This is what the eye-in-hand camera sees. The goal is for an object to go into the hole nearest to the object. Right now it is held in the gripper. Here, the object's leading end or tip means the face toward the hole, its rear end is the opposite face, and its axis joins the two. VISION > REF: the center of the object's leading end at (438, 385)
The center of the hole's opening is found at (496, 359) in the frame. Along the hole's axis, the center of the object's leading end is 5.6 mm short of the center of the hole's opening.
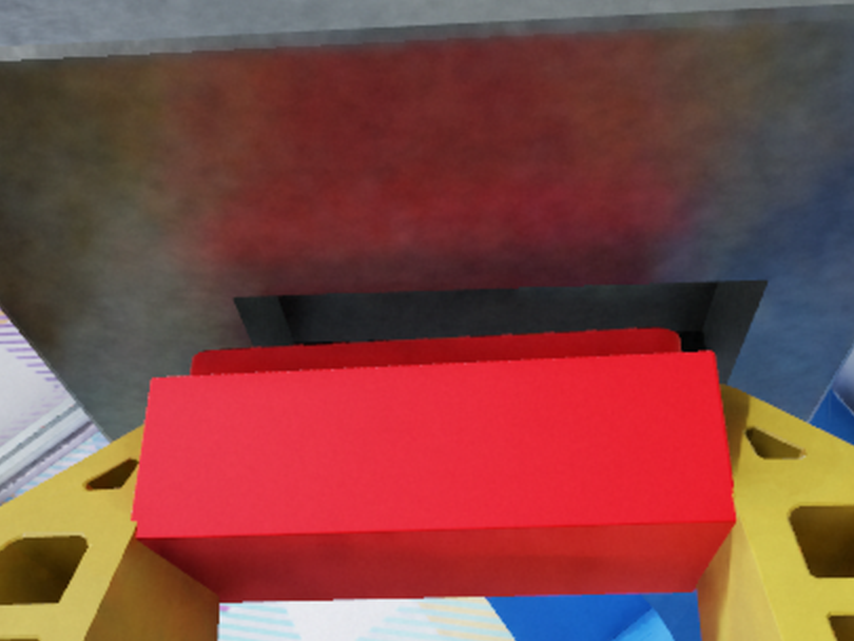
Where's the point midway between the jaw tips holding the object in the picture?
(442, 412)
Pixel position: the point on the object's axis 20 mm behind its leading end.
(439, 535)
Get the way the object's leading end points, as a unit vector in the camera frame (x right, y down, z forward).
[0.00, -0.90, 0.43]
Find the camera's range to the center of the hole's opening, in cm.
12.5 cm
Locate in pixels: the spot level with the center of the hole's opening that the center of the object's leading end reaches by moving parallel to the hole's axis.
(439, 349)
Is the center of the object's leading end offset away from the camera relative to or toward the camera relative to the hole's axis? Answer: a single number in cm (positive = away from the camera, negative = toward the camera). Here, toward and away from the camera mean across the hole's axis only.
-0.27
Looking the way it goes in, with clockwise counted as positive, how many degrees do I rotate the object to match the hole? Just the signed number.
+2
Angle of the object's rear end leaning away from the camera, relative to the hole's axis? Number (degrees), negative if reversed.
+5
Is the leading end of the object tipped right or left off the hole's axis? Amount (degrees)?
0°
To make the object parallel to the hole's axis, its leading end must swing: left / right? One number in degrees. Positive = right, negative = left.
0
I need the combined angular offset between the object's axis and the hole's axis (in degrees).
5°
